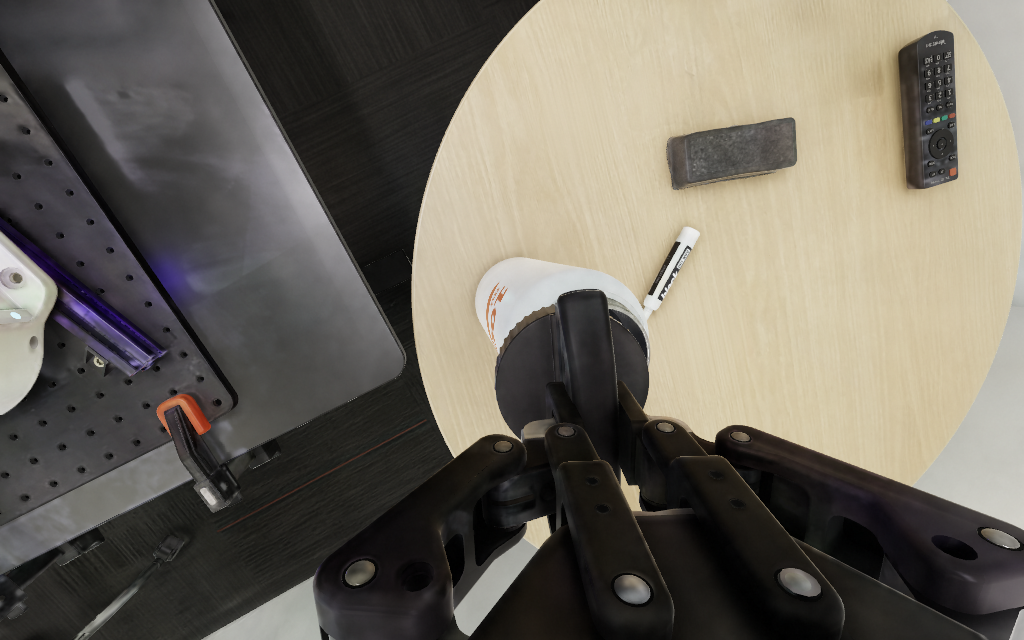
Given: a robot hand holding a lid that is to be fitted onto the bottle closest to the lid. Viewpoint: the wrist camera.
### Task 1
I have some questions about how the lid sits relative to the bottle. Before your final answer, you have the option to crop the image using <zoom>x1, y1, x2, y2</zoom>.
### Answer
<zoom>420, 150, 780, 510</zoom>
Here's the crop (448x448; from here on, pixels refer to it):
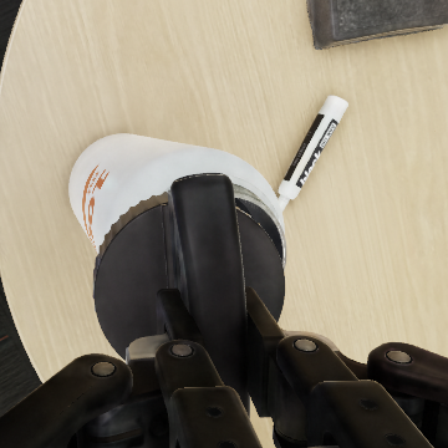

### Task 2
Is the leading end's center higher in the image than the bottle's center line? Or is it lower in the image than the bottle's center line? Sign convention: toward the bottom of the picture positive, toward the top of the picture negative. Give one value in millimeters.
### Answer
0.7

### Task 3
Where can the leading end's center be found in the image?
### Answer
(180, 275)

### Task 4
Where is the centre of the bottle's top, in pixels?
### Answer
(224, 260)

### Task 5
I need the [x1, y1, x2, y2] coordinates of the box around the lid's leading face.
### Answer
[93, 189, 266, 356]

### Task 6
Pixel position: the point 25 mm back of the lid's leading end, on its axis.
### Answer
(192, 297)

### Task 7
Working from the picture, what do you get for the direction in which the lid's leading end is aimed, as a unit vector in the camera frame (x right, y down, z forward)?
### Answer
[-0.04, -0.18, 0.98]

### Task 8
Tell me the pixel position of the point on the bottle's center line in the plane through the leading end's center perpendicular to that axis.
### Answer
(239, 270)

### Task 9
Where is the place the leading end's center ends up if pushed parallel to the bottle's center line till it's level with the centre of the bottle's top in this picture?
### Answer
(169, 264)
